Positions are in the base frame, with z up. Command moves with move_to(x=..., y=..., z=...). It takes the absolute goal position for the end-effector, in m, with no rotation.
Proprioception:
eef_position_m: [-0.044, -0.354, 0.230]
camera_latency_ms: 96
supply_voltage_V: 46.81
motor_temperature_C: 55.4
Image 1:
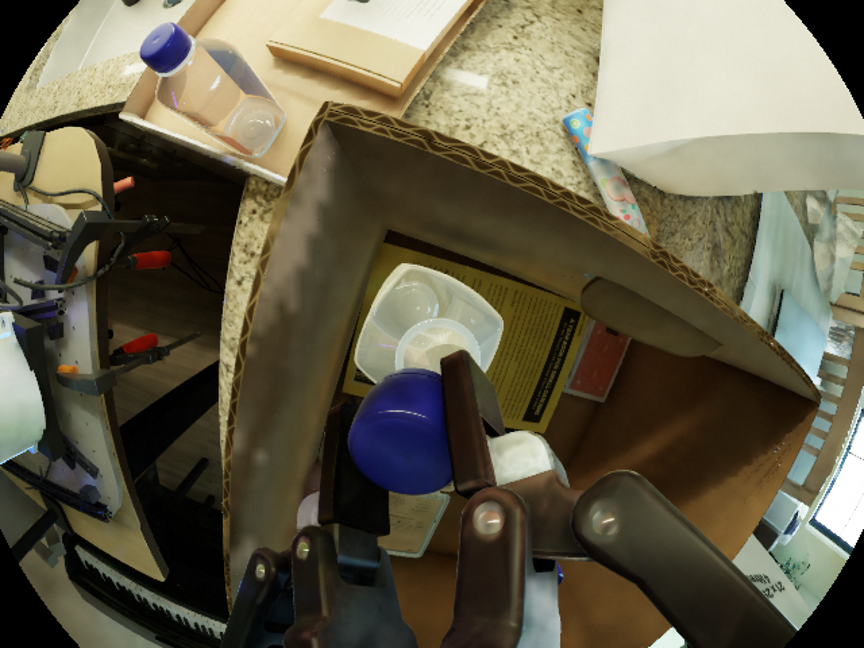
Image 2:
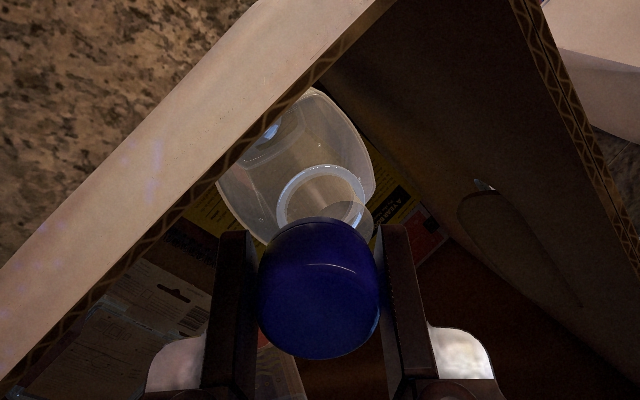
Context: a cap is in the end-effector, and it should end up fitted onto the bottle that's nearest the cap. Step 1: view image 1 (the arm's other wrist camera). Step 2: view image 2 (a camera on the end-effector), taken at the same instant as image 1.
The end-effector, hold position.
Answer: move_to(x=-0.044, y=-0.354, z=0.230)
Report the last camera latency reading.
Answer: 96 ms
